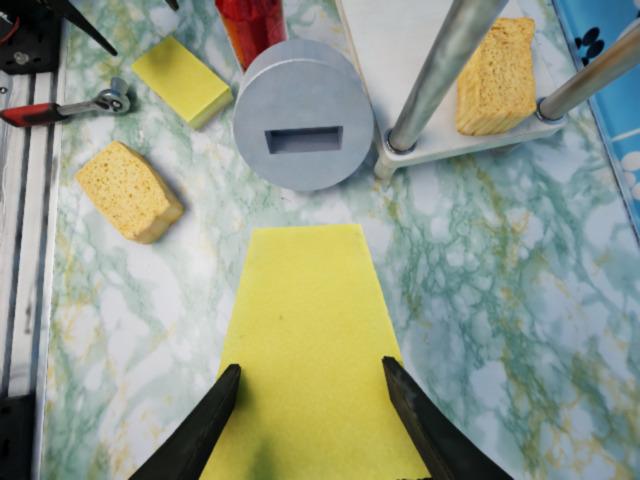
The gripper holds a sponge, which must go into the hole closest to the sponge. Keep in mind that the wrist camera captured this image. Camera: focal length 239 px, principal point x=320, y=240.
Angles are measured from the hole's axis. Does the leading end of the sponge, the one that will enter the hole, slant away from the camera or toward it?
away

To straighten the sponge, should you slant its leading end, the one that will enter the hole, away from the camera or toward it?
toward
